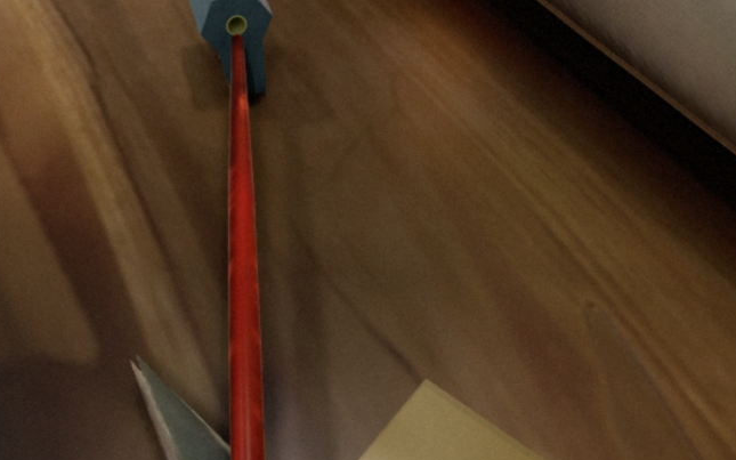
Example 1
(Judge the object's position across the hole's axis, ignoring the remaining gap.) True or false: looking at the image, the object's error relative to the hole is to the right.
False
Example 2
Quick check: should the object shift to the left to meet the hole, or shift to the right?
It should shift to the right.
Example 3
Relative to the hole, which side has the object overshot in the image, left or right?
Left
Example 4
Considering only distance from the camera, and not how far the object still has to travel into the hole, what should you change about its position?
Move it closer to the camera
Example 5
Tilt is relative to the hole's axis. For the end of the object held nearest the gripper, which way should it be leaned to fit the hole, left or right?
right
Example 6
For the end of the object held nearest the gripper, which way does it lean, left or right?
left
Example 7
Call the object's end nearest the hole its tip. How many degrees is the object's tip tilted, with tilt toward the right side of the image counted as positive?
11°
